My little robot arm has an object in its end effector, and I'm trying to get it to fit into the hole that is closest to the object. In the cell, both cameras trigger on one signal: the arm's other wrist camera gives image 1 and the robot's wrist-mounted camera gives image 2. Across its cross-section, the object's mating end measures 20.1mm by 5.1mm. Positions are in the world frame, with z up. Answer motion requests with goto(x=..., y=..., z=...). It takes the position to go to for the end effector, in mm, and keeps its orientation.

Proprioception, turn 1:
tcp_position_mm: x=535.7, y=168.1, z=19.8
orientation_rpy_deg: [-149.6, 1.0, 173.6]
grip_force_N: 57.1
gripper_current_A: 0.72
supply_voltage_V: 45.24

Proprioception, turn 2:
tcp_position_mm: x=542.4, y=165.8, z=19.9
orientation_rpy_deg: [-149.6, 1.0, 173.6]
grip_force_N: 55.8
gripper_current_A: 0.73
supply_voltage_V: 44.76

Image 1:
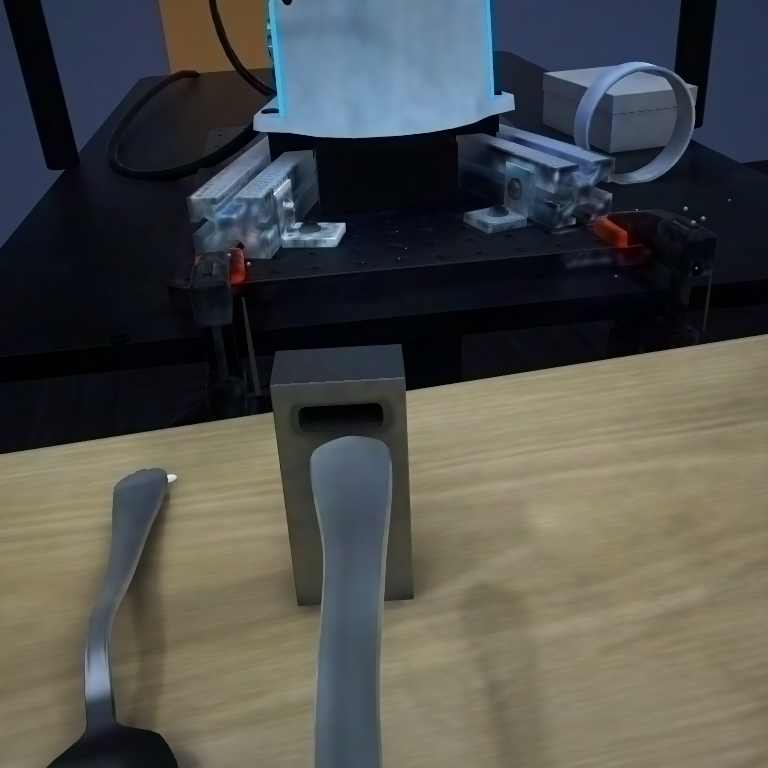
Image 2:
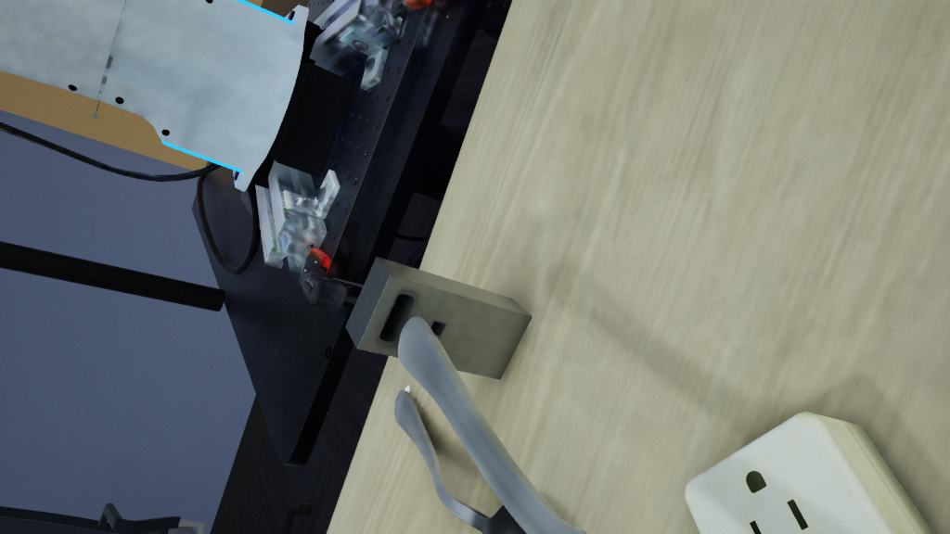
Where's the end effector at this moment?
x=542.4, y=165.8, z=19.9

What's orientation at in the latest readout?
[-149.6, 1.0, 173.6]

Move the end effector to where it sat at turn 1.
goto(x=535.7, y=168.1, z=19.8)

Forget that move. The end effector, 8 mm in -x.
goto(x=534.4, y=165.8, z=19.9)
